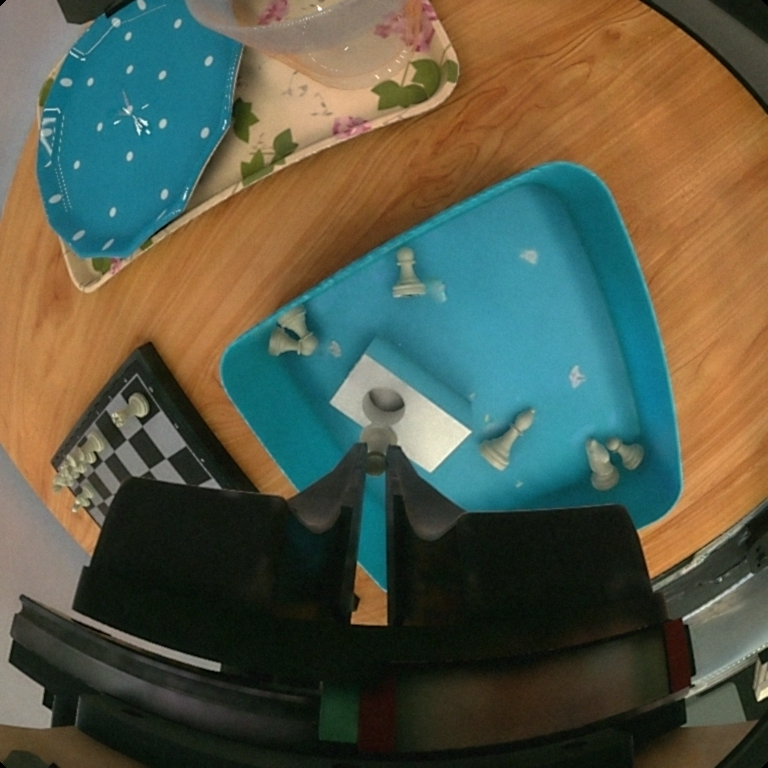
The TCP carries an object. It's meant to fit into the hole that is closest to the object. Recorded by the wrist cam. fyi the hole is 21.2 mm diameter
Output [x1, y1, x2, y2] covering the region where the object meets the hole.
[300, 330, 450, 480]
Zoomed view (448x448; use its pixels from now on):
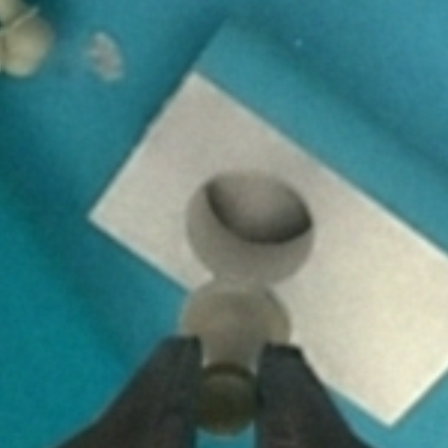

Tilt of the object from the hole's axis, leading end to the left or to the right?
left

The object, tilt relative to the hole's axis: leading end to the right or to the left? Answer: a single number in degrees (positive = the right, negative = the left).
-6

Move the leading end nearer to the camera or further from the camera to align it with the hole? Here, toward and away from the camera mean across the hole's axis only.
nearer

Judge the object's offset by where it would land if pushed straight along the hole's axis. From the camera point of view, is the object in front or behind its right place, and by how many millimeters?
Behind, 4 mm

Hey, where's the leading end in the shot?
[235, 322]

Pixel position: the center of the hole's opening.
[249, 229]

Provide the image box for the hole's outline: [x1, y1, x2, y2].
[184, 169, 314, 286]

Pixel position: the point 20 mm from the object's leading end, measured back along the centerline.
[224, 405]

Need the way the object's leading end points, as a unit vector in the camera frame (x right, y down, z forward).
[0.06, -0.42, 0.91]

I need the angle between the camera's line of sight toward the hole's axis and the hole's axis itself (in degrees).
29°

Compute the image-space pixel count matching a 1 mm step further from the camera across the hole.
5.5

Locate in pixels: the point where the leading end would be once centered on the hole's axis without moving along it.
[223, 295]

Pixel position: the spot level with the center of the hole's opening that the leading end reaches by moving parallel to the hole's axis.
[260, 254]

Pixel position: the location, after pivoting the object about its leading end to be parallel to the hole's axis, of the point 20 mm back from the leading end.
[206, 401]

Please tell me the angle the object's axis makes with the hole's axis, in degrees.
7°
